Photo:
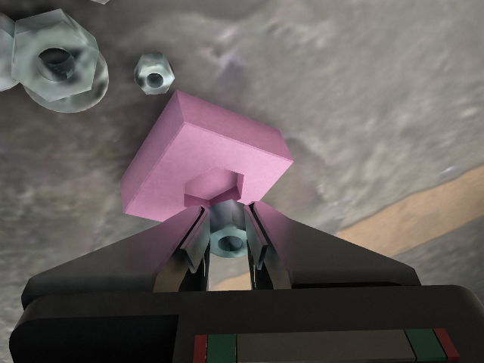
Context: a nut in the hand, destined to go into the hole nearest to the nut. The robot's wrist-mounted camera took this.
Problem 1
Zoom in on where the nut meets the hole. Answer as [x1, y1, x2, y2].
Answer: [160, 140, 300, 280]
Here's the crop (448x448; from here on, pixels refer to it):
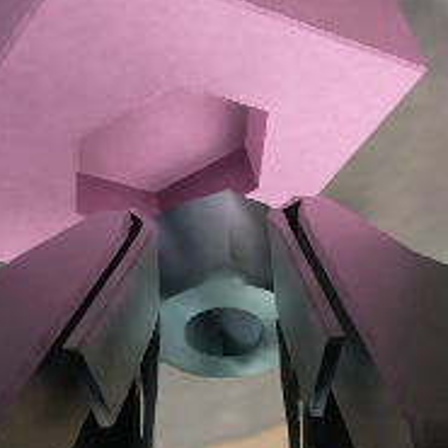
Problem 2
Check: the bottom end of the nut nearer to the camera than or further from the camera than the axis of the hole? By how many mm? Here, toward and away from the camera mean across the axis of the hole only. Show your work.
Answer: Leading end at [222, 244], hole at [170, 163]
Gap along the axis ≈ 11.8 mm
Pushed straight in, it lands at [198, 161]
Its miss has a component of 5.3 px further from the camera
Scale that way ≈ 6.3 px/mm
Offset = 5.3 / 6.3 = 0.8 mm
Answer: 0.8 mm further
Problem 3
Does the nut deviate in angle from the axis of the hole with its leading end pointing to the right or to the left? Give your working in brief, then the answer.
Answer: Leading end at [222, 244]
10 mm back along its center line: [224, 324]
If it were straight, that would be at [244, 322]
The difference has a component of 20.1 px to the left
At about 10.37 px/mm, that's 20.1 / 10.37 = 1.9 mm
Its rear end leans asin(1.9 / 10) = 11° that way, so its leading end points to the right
Answer: Right
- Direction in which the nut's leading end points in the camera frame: [-0.04, -0.72, 0.70]
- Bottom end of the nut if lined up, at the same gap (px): [193, 247]
